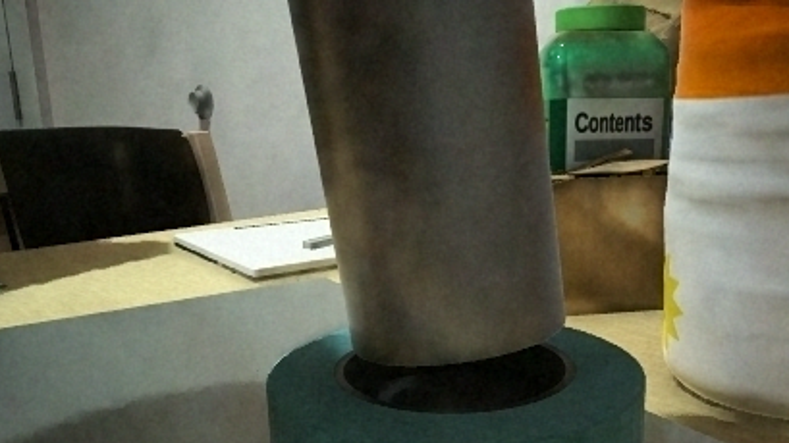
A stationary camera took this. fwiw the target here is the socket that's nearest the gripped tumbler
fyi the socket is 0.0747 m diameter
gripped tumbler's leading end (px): (459, 336)
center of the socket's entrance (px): (454, 365)
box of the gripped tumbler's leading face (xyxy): [354, 310, 565, 368]
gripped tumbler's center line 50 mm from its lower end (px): (438, 190)
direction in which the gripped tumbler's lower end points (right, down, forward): [0.15, 0.98, 0.15]
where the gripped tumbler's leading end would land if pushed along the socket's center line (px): (459, 361)
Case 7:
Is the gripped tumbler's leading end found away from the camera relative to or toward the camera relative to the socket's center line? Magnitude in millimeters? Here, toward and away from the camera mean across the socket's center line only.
away, 4 mm
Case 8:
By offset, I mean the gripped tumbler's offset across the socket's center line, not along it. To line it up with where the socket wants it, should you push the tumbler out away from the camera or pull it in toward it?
Pull in
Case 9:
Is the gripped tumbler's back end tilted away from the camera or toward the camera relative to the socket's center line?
away
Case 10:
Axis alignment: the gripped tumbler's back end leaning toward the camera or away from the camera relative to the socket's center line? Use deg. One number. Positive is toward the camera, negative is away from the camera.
-4
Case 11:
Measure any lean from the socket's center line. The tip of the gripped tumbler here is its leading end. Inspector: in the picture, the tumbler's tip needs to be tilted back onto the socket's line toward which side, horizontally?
Left
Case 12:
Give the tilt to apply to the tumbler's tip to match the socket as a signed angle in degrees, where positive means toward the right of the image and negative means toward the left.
-7°
